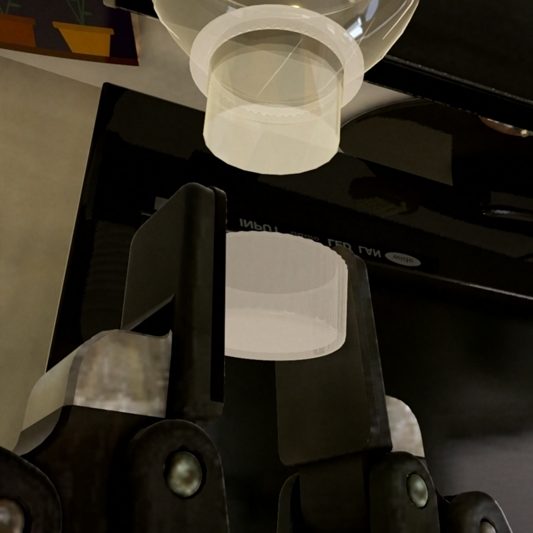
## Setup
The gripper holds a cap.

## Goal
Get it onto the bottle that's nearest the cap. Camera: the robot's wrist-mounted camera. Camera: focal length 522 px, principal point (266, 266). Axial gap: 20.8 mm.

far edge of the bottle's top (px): (268, 175)
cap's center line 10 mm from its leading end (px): (261, 321)
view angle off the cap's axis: 67°
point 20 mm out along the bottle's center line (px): (263, 250)
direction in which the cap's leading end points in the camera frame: [0.07, -0.91, 0.40]
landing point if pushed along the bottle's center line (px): (273, 164)
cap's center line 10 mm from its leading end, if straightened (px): (261, 323)
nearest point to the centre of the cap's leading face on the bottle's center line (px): (262, 254)
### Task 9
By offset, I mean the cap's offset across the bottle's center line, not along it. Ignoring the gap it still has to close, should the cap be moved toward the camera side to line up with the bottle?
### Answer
Yes
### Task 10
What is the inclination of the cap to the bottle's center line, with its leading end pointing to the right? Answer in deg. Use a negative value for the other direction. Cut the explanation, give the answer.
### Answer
0
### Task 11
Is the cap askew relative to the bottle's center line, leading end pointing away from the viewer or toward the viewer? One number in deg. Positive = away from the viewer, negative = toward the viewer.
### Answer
7
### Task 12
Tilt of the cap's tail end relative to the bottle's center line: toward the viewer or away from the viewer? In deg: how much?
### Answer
7° toward
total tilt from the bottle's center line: 7°
